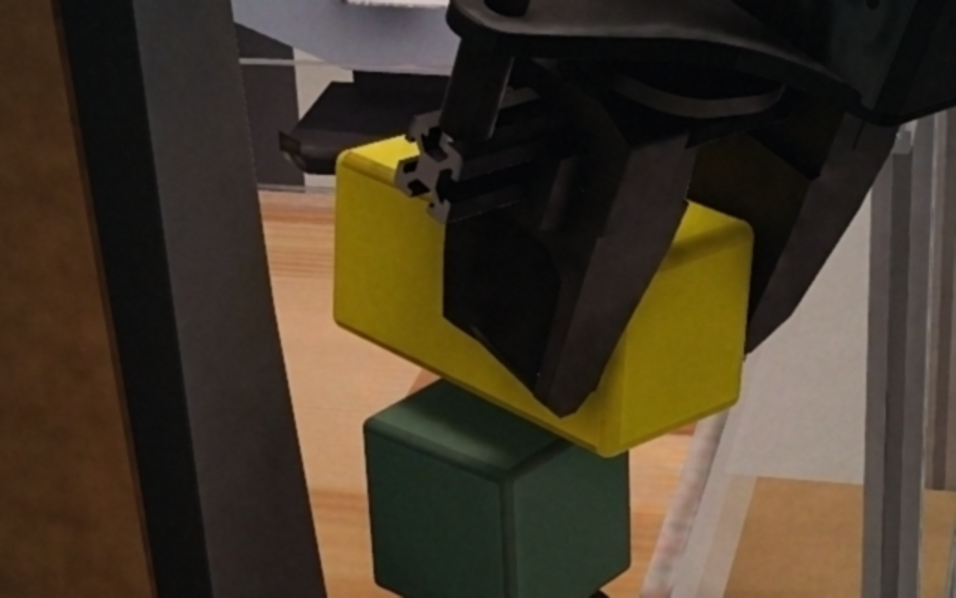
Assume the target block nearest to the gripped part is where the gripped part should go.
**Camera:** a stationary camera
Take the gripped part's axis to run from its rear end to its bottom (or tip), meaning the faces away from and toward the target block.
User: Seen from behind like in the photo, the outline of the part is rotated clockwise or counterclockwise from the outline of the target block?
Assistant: clockwise
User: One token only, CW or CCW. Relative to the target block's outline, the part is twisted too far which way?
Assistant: CW
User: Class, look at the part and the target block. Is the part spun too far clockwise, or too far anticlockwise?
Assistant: clockwise
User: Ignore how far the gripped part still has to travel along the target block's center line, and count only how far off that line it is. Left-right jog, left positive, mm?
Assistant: 5 mm
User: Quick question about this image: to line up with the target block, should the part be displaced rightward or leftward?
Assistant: It should be displaced leftward.
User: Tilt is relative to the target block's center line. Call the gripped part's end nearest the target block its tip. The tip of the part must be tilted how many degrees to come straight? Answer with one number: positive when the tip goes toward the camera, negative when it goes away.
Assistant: -2°
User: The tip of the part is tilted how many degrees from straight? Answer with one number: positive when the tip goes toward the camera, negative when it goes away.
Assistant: +2°
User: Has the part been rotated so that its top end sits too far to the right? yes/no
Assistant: yes
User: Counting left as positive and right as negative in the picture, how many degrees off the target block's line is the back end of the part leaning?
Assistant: -5°
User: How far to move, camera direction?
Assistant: 2 mm toward the camera.
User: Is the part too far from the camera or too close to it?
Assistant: Too far from the camera, by 2 mm.
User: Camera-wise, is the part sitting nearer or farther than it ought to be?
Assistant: farther
